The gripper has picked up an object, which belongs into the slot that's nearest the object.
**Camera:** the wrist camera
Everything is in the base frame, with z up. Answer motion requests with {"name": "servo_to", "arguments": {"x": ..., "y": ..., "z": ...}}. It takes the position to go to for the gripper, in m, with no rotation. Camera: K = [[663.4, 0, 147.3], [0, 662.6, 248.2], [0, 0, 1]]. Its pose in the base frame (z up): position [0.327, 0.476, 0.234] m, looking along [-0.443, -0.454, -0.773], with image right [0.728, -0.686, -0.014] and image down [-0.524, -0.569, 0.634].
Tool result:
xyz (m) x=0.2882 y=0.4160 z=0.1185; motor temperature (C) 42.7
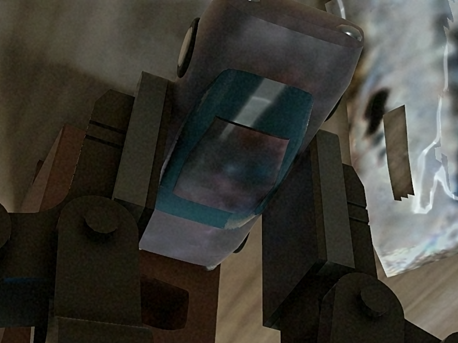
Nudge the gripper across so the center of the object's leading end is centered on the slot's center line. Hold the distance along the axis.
{"name": "servo_to", "arguments": {"x": 0.2851, "y": 0.4180, "z": 0.1264}}
